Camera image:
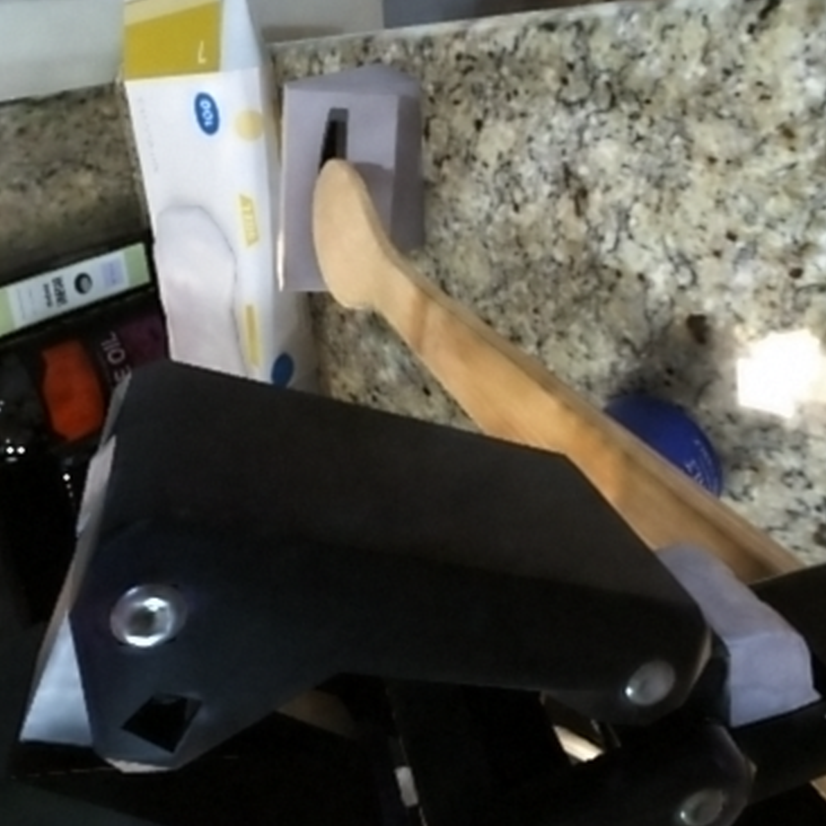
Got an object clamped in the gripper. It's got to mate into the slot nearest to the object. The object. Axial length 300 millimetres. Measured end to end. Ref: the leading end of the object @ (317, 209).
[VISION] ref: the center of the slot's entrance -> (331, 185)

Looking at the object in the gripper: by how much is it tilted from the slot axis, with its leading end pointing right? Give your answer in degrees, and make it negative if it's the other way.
-9
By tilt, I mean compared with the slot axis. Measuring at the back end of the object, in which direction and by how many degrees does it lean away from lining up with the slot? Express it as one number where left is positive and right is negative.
-9°
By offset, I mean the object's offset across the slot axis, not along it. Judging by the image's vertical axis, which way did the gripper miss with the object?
Down
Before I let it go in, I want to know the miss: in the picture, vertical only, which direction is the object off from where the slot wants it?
Down
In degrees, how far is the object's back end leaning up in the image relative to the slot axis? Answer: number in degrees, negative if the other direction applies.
-1
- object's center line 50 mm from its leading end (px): (346, 238)
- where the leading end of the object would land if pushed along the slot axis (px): (315, 205)
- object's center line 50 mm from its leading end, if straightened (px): (328, 237)
